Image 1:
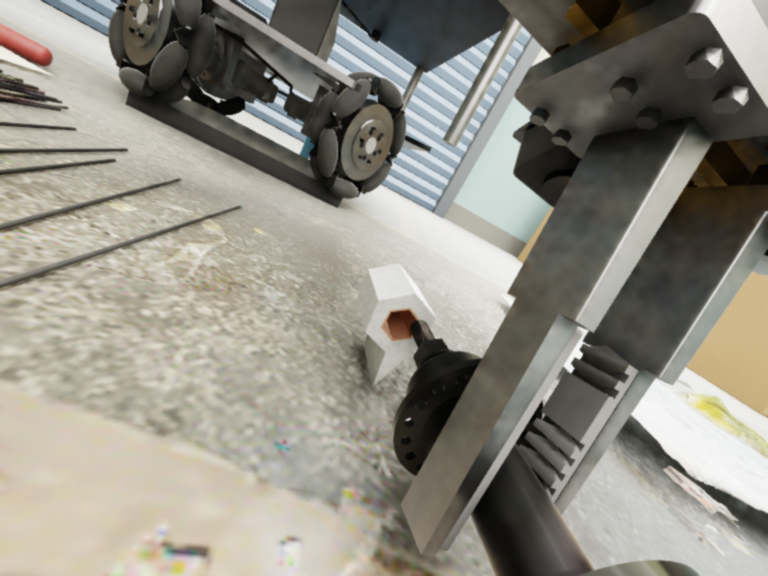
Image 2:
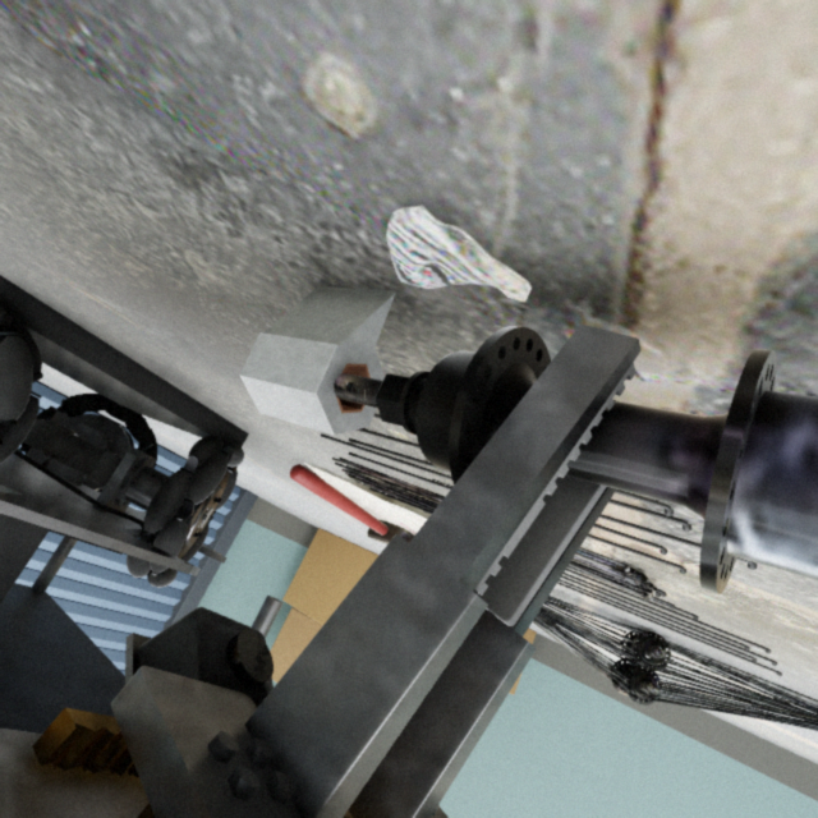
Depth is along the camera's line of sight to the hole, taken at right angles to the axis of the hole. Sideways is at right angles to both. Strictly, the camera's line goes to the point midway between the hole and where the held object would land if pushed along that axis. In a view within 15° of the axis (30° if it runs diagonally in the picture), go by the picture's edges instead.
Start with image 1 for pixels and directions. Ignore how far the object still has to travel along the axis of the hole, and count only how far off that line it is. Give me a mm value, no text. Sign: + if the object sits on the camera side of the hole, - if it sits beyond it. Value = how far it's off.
-3.3

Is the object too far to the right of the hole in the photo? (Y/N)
Y

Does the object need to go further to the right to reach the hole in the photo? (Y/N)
N

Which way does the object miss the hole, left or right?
right
